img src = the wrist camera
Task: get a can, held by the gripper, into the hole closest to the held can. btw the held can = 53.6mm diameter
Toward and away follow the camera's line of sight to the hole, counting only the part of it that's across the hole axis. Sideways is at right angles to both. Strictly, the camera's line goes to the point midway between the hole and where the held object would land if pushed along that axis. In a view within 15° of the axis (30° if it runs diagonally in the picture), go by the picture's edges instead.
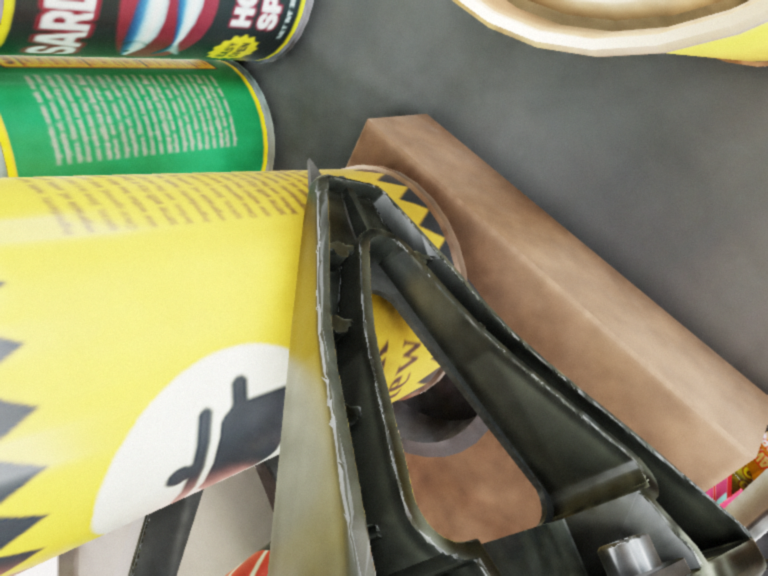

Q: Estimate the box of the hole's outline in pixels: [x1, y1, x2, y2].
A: [323, 247, 487, 442]
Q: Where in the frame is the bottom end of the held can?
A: (372, 284)
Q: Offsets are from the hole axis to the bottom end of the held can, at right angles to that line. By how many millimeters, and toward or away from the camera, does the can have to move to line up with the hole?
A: 17 mm away from the camera.
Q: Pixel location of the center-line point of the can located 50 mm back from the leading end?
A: (169, 331)
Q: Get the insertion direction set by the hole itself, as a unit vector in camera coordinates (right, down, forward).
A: [0.63, -0.26, 0.73]
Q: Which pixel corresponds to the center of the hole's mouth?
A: (396, 347)
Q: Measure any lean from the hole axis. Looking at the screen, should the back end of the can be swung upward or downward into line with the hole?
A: downward
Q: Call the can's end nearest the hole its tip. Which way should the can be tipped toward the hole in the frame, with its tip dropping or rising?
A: rising
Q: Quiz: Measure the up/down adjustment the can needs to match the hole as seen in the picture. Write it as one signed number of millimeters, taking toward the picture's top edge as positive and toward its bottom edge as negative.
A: -17 mm
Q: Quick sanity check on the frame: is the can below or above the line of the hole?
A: Above
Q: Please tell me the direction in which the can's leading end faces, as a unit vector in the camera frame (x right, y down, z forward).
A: [0.67, -0.16, 0.72]
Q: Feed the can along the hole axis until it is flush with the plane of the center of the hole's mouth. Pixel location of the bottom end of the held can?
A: (413, 267)
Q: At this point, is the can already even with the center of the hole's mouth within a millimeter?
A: no
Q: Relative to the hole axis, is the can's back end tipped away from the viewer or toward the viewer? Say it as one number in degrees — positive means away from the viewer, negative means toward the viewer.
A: 0
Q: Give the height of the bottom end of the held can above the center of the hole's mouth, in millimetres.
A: 16 mm
